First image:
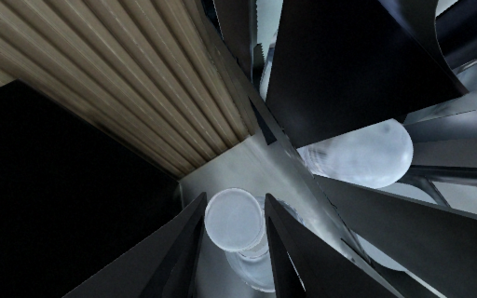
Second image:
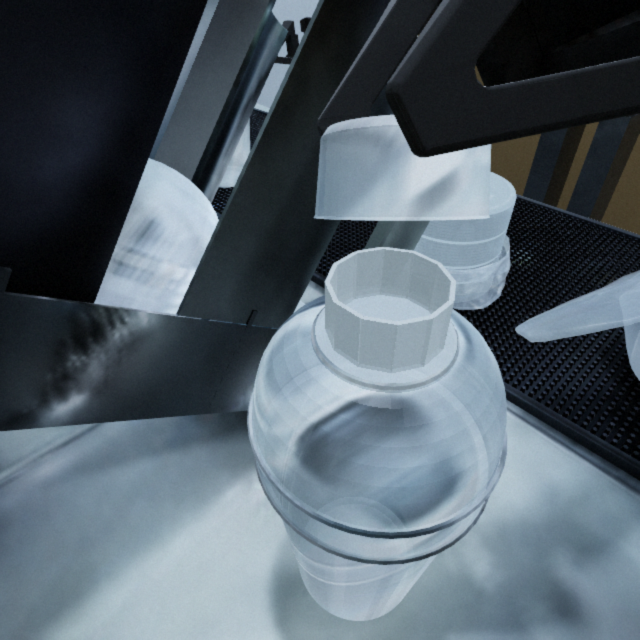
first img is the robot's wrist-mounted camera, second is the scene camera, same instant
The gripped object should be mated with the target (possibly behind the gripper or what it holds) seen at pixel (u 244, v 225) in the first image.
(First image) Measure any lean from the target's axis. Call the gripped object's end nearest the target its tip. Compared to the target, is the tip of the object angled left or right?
Left.
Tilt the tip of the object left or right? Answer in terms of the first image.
Right
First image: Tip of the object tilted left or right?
Left
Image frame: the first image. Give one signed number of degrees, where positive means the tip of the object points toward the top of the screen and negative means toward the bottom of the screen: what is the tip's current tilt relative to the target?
9
